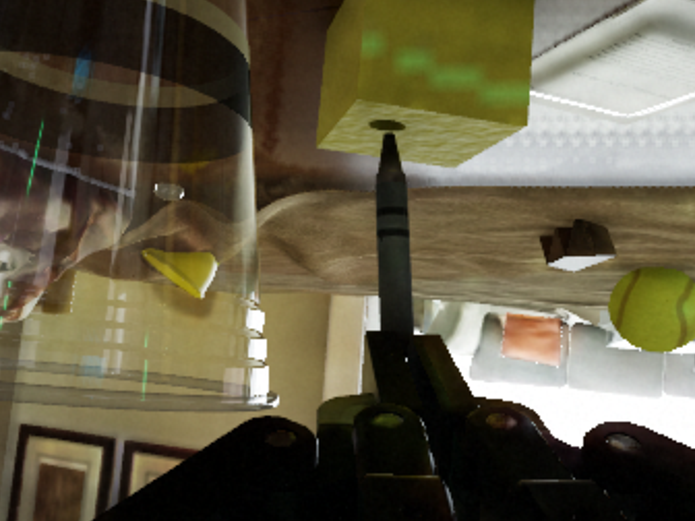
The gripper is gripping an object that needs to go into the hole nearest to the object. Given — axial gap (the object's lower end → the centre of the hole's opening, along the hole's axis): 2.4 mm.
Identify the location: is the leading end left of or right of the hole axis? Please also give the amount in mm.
1 mm right
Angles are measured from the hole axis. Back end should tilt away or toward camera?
away
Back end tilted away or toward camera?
toward
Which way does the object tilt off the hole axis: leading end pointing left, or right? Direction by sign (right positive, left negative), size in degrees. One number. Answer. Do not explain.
-6.3
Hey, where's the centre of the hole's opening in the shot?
[387, 125]
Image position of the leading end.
[389, 132]
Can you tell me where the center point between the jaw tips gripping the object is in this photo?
[399, 373]
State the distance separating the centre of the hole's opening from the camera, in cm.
19.7 cm
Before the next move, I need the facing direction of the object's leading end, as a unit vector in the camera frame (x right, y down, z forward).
[0.00, -0.95, 0.30]
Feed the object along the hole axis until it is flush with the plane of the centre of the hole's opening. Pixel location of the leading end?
[389, 123]
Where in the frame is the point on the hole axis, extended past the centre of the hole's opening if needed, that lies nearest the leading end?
[386, 134]
